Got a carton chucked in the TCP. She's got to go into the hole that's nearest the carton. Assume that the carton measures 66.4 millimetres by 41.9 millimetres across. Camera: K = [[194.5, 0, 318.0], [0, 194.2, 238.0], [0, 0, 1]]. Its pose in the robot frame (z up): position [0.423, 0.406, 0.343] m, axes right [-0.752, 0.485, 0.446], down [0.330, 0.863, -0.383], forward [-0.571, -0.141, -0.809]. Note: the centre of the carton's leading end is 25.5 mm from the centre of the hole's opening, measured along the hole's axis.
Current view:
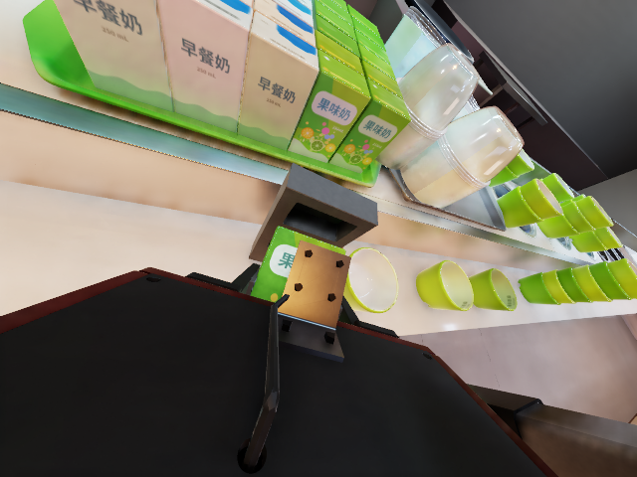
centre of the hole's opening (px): (319,225)
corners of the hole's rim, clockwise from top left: (296,201), (358,226), (336,242), (281,223)
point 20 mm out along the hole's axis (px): (316,242)
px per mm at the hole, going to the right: 1.0
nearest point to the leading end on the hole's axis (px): (316,247)
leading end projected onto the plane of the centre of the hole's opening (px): (311,224)

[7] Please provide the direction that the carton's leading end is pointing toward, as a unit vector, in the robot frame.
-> [-0.73, -0.68, 0.03]

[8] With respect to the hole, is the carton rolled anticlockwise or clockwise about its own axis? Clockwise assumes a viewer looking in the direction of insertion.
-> anticlockwise

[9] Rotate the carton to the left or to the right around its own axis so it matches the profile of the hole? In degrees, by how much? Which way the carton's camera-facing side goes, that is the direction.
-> right, 10°

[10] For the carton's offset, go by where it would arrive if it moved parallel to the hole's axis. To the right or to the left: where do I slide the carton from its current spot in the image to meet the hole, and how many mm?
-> To the right, 8 mm

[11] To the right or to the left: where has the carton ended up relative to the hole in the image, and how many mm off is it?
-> To the left, 8 mm

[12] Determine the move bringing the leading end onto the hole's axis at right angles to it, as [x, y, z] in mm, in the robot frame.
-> [-5.6, 4.7, 4.1]

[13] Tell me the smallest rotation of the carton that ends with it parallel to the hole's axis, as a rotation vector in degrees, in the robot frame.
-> [1, -1, 7]

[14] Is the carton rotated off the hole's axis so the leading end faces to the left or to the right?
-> right

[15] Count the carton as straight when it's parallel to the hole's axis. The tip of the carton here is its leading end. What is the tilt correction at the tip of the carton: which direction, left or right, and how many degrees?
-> Left, 7°

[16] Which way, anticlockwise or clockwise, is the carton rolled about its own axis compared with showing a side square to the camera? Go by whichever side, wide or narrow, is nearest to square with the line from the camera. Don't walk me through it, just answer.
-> clockwise

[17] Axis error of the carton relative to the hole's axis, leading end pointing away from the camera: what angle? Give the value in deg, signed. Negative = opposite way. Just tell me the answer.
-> +1
